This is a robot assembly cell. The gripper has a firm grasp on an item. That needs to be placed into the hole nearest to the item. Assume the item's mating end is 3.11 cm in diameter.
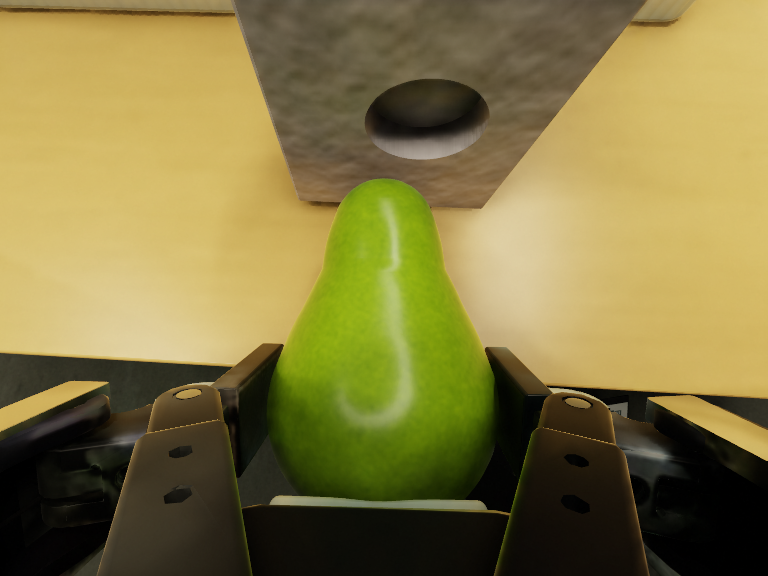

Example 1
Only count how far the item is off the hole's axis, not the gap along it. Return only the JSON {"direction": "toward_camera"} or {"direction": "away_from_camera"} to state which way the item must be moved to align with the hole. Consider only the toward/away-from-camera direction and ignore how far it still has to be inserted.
{"direction": "toward_camera"}

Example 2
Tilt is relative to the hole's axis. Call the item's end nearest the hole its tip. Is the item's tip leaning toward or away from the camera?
It's leaning toward the camera.

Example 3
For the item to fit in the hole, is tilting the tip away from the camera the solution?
Yes

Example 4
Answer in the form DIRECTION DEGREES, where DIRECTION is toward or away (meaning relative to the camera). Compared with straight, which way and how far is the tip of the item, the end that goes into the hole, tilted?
toward 10

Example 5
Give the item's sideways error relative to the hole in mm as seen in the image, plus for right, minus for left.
-12.3 mm

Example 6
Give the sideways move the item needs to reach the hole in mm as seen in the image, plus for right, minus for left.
+12.3 mm

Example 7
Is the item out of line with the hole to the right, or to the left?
left
